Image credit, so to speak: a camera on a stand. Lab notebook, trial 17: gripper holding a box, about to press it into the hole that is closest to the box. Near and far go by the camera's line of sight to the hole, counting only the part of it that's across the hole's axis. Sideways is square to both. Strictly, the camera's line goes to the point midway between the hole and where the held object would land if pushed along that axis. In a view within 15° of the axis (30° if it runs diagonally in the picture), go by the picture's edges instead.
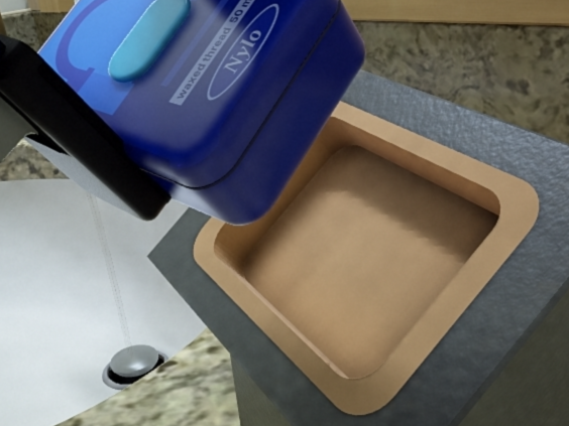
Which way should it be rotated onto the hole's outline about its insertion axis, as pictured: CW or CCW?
CW

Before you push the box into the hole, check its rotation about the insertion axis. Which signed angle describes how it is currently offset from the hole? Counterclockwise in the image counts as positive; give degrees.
+13°

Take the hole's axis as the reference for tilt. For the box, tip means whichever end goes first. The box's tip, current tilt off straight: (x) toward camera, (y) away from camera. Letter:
y

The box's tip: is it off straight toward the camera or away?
Away, by 8°.

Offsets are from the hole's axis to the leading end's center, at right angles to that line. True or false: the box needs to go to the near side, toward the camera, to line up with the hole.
True

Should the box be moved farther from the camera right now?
No

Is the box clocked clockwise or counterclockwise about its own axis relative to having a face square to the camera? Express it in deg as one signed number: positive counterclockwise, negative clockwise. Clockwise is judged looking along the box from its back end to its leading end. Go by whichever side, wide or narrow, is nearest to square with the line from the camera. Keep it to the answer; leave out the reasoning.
22
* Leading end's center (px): (206, 105)
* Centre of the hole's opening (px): (336, 227)
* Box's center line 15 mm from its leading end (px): (158, 51)
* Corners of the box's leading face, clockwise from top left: (169, 11), (381, 44), (258, 239), (64, 154)
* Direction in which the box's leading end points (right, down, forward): [0.47, 0.51, 0.72]
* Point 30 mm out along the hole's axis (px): (251, 143)
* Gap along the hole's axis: 38 mm
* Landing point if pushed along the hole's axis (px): (318, 215)
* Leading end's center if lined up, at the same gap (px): (222, 115)
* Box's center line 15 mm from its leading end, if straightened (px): (150, 50)
